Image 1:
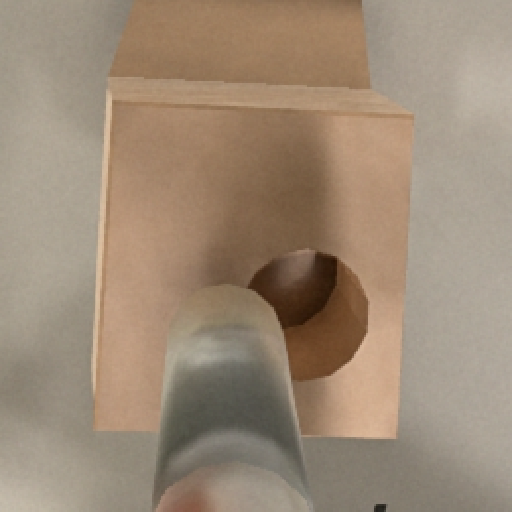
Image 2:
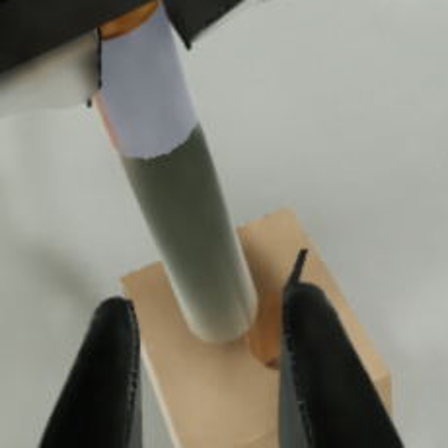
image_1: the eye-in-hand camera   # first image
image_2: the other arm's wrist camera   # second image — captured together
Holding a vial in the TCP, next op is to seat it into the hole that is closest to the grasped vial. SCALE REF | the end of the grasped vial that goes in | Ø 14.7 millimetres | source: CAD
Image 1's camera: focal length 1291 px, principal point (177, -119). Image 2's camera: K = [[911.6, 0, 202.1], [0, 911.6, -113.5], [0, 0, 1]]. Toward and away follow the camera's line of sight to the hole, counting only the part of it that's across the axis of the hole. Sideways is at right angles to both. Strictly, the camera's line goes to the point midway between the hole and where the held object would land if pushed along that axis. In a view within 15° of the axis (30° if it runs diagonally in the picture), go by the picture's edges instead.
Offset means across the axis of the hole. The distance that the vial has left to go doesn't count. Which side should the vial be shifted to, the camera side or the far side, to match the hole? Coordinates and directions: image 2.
The far side, 3 mm.
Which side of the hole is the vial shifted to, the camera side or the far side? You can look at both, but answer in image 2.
The camera side, 3 mm.
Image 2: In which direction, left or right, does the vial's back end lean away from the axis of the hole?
Left
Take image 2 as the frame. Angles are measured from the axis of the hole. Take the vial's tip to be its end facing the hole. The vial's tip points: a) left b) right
b
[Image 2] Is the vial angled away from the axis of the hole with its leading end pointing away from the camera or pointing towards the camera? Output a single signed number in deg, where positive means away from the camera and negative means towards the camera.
+2
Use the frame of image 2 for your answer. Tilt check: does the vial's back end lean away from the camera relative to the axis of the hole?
No
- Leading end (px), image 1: (225, 339)
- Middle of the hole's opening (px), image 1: (304, 315)
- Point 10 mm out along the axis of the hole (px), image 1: (318, 339)
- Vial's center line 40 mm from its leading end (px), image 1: (230, 478)
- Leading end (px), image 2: (222, 309)
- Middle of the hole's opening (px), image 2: (287, 329)
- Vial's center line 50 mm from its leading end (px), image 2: (158, 138)
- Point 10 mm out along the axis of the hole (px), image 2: (283, 298)
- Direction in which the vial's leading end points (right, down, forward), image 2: [0.22, 0.81, 0.54]
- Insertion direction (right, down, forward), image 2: [0.13, 0.85, 0.51]
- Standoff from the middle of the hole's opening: 14 mm
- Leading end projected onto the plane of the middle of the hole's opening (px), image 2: (230, 351)
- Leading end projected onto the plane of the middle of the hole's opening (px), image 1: (214, 306)
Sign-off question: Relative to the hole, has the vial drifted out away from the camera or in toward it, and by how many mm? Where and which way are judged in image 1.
In toward the camera, 7 mm
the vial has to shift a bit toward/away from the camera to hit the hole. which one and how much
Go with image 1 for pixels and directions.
away, 7 mm
